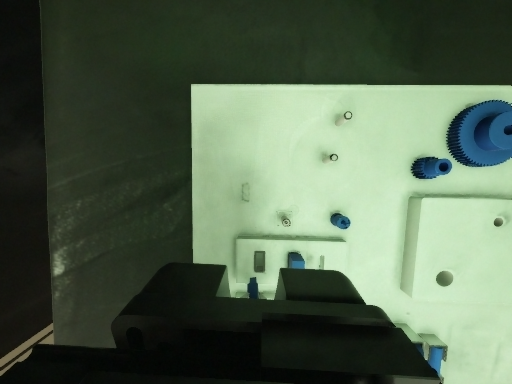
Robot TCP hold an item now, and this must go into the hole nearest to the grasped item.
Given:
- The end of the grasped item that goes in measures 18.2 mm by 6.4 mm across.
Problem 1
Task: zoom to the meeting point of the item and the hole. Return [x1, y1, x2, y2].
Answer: [190, 240, 290, 340]
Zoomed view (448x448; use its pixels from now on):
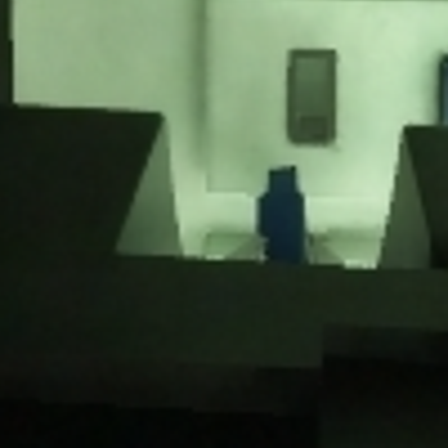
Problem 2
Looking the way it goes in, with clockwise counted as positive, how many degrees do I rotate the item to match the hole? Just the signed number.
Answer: +8
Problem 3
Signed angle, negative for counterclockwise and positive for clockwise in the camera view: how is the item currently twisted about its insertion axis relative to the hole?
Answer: -8°
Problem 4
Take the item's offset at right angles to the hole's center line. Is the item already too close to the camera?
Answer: No
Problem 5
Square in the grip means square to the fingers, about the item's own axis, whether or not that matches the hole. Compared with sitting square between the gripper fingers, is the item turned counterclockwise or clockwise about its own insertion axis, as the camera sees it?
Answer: Counterclockwise
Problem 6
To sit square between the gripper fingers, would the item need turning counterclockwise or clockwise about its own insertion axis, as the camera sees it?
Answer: Clockwise
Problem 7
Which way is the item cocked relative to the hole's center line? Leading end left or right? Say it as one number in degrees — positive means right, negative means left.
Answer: 0
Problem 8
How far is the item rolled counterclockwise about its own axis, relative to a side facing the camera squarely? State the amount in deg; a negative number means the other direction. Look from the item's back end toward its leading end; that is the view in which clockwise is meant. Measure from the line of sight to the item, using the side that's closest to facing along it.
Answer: +9
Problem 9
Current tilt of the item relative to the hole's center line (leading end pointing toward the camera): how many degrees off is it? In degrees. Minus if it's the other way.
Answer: +1
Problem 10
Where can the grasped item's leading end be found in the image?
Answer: [287, 206]
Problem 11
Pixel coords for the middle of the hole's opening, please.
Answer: [311, 97]
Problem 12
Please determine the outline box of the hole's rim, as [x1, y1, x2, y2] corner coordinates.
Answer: [295, 57, 327, 137]
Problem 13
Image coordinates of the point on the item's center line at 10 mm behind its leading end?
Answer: [286, 240]
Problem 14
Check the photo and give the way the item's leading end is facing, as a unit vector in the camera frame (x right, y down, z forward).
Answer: [0.02, -0.09, 1.00]
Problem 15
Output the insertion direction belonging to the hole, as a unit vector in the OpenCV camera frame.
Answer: [0.03, -0.07, 1.00]
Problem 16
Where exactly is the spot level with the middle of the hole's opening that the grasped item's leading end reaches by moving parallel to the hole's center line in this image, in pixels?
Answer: [290, 165]
